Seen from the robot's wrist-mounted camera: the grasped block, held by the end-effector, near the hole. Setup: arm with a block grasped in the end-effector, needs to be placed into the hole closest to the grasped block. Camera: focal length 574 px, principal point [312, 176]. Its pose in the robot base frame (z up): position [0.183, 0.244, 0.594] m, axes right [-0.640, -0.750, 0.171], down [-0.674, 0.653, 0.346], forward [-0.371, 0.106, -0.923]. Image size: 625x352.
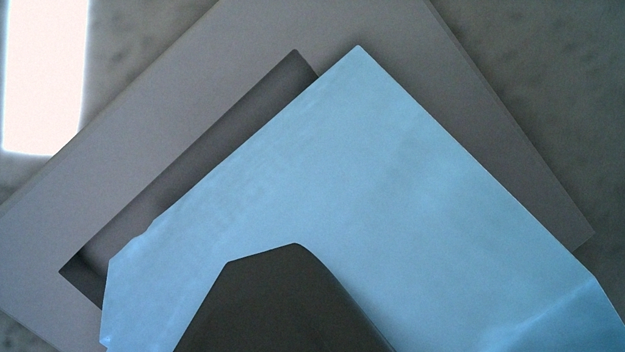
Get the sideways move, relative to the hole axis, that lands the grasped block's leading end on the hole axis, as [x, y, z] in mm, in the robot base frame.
[0.6, 10.3, 0.0]
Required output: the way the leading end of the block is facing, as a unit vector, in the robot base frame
[0.11, -0.07, -0.99]
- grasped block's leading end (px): [328, 258]
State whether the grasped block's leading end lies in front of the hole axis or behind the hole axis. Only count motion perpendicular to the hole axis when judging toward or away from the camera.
in front
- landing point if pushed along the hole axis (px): [321, 240]
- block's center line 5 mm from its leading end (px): [334, 273]
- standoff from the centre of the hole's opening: 7.5 mm
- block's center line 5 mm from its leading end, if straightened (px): [333, 270]
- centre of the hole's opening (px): [283, 270]
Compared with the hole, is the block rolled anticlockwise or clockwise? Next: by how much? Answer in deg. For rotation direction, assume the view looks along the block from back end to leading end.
1° clockwise
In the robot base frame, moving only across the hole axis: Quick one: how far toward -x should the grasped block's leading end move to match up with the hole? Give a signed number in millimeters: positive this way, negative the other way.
-0.6
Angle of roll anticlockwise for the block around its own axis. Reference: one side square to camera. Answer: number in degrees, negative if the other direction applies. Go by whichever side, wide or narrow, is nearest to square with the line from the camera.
22
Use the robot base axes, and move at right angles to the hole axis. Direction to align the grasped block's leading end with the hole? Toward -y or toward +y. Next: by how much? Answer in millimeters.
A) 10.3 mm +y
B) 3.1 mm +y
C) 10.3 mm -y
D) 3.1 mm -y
A
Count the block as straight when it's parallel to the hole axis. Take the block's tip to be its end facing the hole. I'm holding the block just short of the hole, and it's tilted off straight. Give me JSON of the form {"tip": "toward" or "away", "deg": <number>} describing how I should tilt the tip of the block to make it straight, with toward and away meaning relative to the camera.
{"tip": "away", "deg": 7}
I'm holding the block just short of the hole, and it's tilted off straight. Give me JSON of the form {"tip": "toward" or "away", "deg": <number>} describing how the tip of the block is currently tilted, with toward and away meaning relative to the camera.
{"tip": "toward", "deg": 7}
